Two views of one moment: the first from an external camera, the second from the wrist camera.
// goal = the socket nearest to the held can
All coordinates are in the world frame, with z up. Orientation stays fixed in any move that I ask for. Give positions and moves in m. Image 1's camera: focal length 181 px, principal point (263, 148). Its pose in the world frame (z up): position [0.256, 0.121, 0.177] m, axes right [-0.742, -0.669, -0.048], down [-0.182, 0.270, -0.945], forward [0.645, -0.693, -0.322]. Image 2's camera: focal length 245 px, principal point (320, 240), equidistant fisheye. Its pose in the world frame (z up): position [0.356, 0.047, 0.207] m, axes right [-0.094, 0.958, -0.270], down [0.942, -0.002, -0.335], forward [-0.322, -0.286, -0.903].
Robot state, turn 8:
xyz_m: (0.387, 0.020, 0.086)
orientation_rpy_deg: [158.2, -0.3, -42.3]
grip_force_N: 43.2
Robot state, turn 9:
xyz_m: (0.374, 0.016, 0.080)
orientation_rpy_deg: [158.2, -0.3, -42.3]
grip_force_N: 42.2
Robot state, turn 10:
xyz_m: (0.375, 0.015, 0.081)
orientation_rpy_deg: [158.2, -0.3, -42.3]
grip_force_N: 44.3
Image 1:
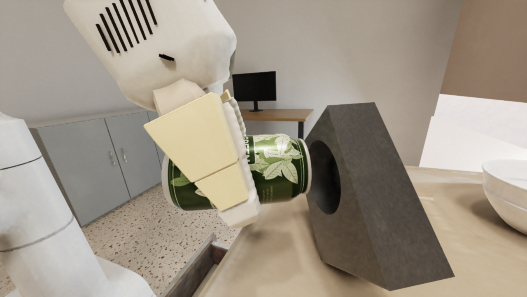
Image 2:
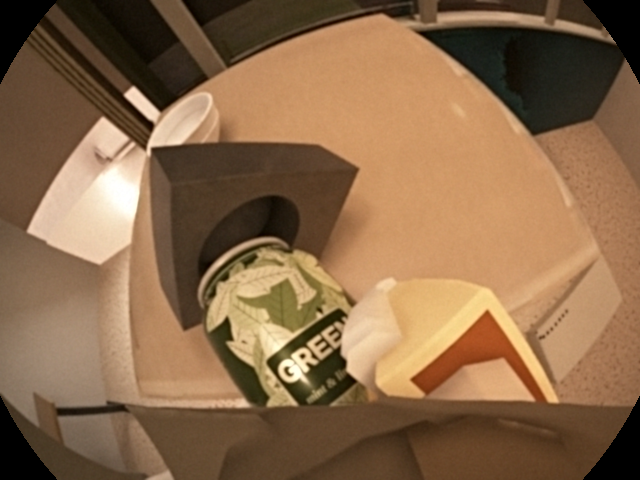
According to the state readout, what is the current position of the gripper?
(0.375, 0.015, 0.081)
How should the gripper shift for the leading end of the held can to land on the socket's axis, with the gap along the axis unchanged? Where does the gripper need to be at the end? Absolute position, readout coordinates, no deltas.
(0.366, 0.022, 0.074)
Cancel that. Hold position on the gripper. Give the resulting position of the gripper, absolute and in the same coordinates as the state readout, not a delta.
(0.375, 0.015, 0.081)
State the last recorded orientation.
[158.2, -0.3, -42.3]
